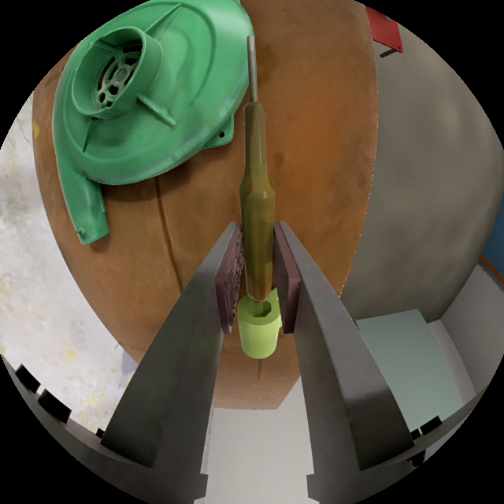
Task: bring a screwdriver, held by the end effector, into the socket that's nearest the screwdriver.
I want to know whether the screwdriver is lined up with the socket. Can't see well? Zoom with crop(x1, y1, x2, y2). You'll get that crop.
crop(180, 230, 310, 360)
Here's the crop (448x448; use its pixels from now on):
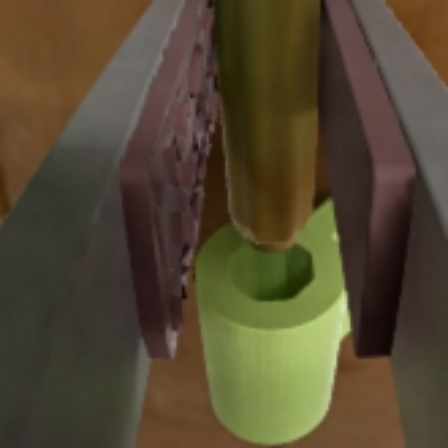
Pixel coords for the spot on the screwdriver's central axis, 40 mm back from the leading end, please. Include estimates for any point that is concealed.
(268, 56)
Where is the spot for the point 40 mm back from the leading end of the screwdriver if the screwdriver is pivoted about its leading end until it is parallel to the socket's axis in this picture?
(270, 53)
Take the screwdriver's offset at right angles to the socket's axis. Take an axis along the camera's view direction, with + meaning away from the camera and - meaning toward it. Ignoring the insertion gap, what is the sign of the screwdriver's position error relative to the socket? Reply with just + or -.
+
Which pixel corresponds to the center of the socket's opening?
(271, 267)
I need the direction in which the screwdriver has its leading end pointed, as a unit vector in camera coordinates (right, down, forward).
[0.04, 0.82, 0.57]
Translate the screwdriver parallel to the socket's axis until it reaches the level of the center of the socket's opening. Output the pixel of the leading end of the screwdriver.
(271, 261)
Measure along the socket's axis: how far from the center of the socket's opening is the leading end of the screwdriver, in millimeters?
6.8 mm
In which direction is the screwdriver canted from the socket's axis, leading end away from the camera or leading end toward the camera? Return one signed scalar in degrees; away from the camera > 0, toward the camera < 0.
1
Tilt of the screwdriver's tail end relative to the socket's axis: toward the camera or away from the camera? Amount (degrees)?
Toward, 1 degree
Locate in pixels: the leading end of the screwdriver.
(271, 237)
